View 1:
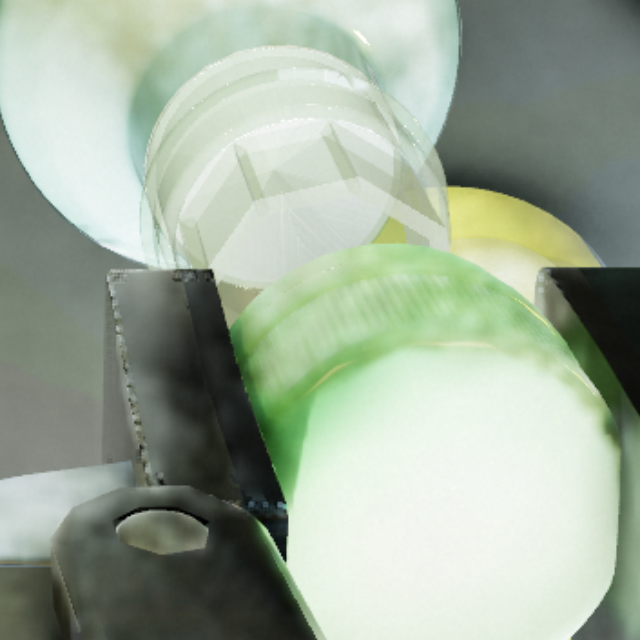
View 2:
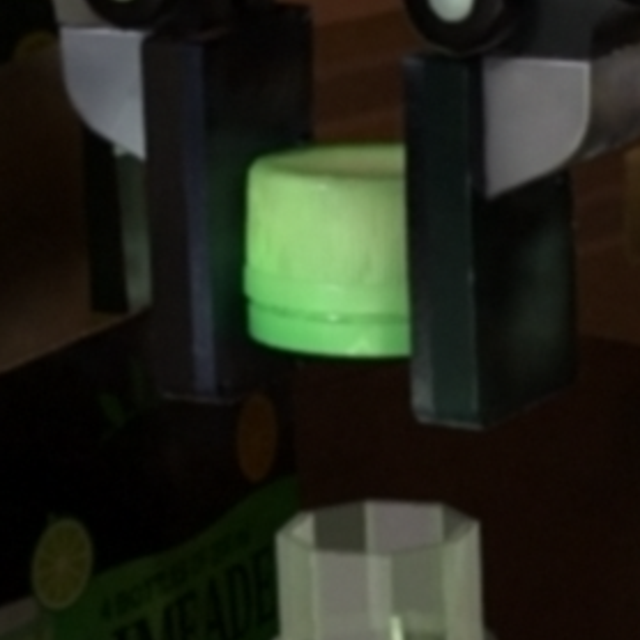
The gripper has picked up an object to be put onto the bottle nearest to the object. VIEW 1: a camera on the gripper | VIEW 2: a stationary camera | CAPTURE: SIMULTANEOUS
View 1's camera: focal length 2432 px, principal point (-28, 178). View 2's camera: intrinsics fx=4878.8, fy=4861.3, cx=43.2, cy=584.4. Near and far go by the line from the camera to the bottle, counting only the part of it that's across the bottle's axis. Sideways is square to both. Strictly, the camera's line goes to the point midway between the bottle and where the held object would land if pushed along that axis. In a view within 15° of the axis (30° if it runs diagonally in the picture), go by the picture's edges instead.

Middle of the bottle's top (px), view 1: (330, 304)
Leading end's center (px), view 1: (380, 417)
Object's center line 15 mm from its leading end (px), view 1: (427, 503)
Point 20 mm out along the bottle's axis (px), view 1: (376, 415)
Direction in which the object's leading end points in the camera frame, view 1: [-0.03, -0.27, 0.96]
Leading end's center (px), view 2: (371, 332)
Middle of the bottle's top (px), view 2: (377, 527)
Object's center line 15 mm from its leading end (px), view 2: (373, 187)
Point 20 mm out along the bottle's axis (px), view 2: (369, 340)
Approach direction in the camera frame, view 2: [0.06, 0.95, 0.29]
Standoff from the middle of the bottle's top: 20.7 mm
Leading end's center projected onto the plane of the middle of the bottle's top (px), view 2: (379, 527)
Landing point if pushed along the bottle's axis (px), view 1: (331, 301)

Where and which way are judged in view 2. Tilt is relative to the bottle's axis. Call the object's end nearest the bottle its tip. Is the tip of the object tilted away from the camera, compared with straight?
No

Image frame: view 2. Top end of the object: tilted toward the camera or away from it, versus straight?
Away

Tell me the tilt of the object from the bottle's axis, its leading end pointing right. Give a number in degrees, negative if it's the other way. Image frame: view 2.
-3

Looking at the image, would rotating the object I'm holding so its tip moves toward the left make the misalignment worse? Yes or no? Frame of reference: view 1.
Yes

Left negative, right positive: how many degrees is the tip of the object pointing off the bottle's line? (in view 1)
-2°
